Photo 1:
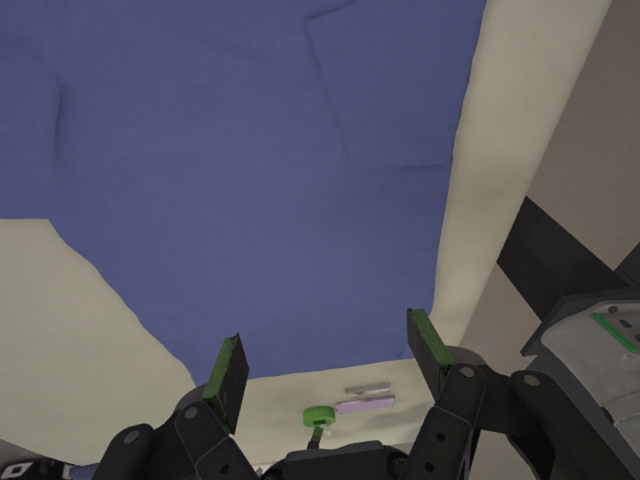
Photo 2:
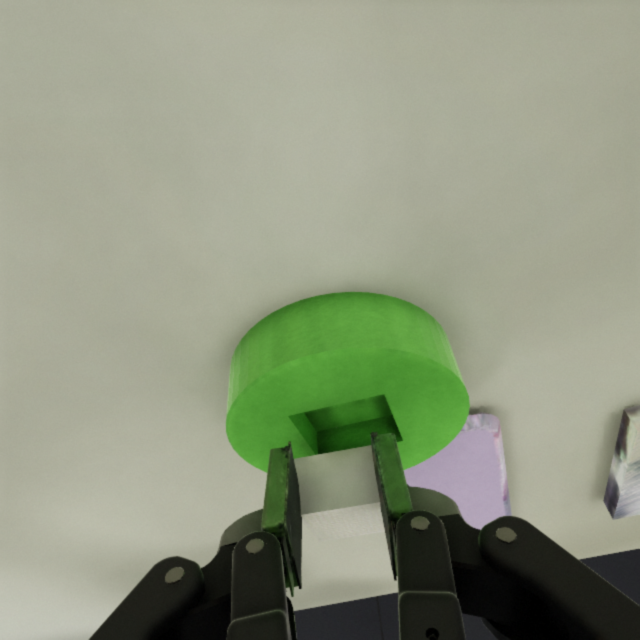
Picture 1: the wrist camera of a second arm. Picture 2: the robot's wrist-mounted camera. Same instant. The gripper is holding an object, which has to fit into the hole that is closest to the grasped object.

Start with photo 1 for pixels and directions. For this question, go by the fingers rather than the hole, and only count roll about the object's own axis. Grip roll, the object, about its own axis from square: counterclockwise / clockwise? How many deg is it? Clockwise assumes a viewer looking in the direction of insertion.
counterclockwise, 6.7°

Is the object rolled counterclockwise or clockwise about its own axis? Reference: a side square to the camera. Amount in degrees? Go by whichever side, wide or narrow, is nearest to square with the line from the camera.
Can't tell exactly from this view: probably between 23.0° clockwise and 19.0° counterclockwise. A closer look or another angle would help.

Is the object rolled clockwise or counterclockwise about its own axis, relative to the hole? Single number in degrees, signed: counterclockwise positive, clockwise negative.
-3.2

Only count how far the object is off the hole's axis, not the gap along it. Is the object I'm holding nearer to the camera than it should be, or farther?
It's farther than it should be.

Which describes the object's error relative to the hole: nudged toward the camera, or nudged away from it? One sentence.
It's nudged away from the camera.

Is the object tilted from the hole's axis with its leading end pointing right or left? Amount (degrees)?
left, 1.3°
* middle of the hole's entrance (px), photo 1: (319, 422)
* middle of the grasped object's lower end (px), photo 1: (324, 425)
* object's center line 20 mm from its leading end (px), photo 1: (325, 434)
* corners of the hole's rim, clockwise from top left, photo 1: (312, 421), (325, 419), (325, 423), (313, 425)
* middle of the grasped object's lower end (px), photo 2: (341, 468)
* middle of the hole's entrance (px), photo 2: (348, 429)
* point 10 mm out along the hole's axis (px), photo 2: (351, 453)
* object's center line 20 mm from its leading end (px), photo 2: (348, 522)
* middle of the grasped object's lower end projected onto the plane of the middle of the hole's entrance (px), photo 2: (339, 449)
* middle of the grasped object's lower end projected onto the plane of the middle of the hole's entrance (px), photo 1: (324, 422)
